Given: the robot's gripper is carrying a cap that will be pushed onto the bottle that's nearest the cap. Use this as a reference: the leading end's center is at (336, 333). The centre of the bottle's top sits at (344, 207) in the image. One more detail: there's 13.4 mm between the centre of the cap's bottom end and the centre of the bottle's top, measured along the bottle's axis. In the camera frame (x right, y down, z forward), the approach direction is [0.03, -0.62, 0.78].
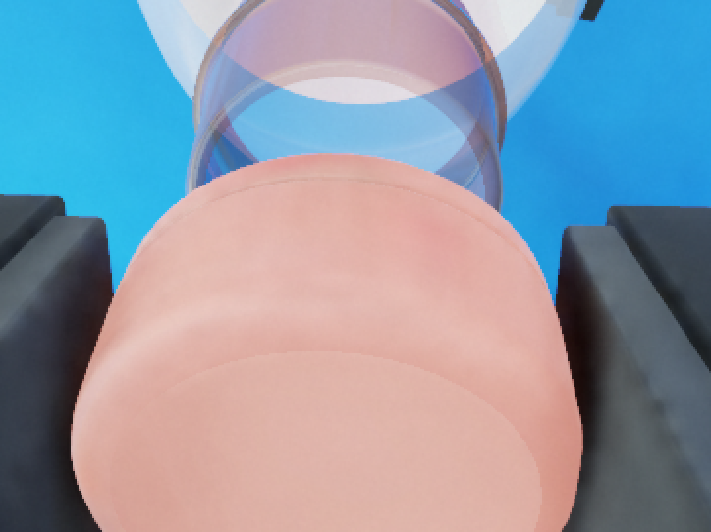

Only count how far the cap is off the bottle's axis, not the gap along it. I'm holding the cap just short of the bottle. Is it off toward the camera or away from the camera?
It's off away from the camera.

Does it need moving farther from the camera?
No.

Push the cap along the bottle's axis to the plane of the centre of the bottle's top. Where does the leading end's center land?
(344, 225)

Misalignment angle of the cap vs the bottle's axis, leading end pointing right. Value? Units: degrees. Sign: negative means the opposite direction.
0

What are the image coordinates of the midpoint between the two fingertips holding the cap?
(334, 398)

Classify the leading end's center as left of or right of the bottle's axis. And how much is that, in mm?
right, 0.1 mm

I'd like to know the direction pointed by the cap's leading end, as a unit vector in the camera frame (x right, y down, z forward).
[0.02, -0.64, 0.77]

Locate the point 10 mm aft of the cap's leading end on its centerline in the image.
(329, 442)

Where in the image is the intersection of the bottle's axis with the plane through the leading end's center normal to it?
(336, 313)
